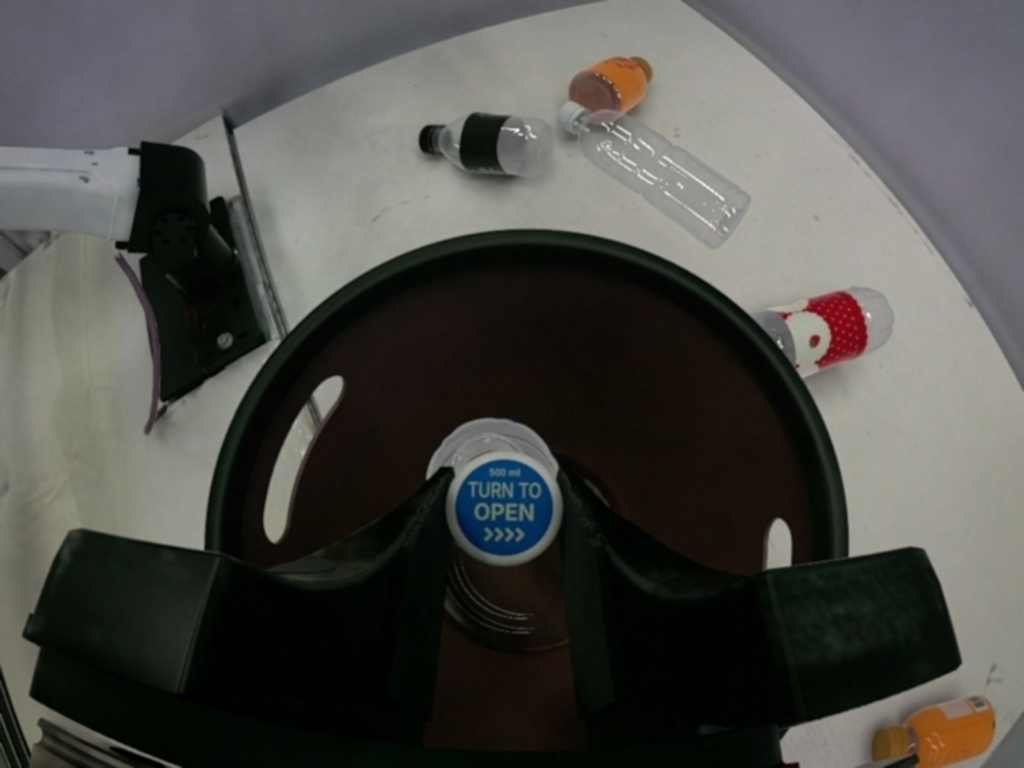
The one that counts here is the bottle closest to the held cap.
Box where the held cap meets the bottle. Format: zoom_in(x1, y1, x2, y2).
zoom_in(360, 380, 680, 700)
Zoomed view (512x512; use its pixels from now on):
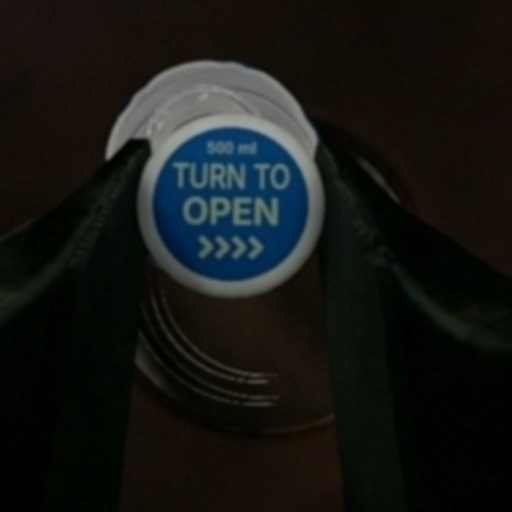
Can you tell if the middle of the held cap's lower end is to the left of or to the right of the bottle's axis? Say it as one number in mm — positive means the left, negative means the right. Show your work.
Leading end at (232, 210), bottle at (203, 138)
Gap along the axis ≈ 30.3 mm
Pushed straight on, it lands at (236, 222)
Its miss has a component of 34.1 px to the right
Scale that way ≈ 4.67 px/mm
Offset = 34.1 / 4.67 = 7.3 mm
So: -7.3
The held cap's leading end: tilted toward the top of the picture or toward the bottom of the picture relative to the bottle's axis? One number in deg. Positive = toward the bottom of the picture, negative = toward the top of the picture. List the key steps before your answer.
Leading end at (232, 210)
10 mm back along its center line: (231, 206)
If it were straight, that would be at (230, 204)
The difference has a component of 1.2 px toward the bottom of the picture
At about 6.04 px/mm, that's 1.2 / 6.04 = 0.2 mm
Its top leans asin(0.2 / 10) = 1° that way, so its leading end points toward the top of the picture
So: -1
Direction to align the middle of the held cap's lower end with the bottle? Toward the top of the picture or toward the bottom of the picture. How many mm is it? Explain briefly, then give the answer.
Leading end at (232, 210), bottle at (203, 138)
Gap along the axis ≈ 30.3 mm
Pushed straight on, it lands at (236, 222)
Its miss has a component of 83.9 px toward the bottom of the picture
Scale that way ≈ 4.61 px/mm
Offset = 83.9 / 4.61 = 18.2 mm
So: Up, 18.2 mm
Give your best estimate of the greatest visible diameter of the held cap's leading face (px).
177 px
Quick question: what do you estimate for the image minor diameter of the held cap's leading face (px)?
173 px
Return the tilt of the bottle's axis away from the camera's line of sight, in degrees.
11 degrees
